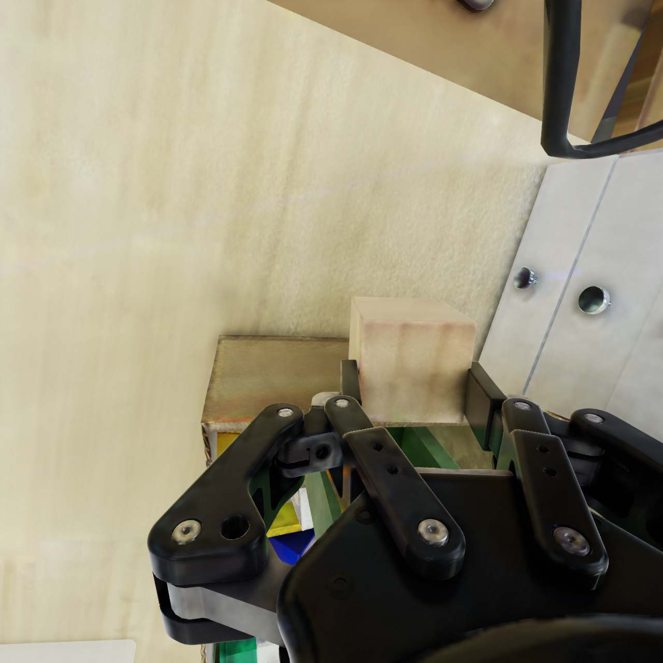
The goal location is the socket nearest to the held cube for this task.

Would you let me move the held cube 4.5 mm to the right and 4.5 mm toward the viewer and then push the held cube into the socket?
No. That move goes the wrong way. Swing the held cube's tail end 3.3° to the right, pivoting on its leading end. Twist it 10.0° anticlockwise, as seen from its tail end. Move the held cube 4.5 mm to the left and 4.5 mm toward the viewer. Then slide it straight in.
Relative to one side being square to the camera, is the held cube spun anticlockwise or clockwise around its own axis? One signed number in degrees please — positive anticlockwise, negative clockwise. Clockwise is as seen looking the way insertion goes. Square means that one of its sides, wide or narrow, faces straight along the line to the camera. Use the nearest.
13.7
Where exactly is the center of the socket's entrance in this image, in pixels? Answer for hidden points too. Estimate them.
[381, 447]
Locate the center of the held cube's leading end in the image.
[398, 396]
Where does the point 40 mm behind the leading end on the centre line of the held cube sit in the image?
[405, 320]
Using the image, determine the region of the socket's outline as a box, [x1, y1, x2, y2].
[325, 419, 449, 485]
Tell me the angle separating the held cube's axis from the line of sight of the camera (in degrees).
65.1°
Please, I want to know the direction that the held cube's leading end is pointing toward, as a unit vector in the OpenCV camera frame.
[-0.03, 0.96, 0.27]
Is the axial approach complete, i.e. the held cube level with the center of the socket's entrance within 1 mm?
No
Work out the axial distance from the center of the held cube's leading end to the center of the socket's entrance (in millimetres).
27.7 mm
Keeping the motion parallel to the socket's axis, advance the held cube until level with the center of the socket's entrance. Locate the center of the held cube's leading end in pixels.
[390, 444]
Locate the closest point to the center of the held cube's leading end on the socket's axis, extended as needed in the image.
[388, 399]
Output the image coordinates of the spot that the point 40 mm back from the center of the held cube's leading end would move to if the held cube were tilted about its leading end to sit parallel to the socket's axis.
[409, 320]
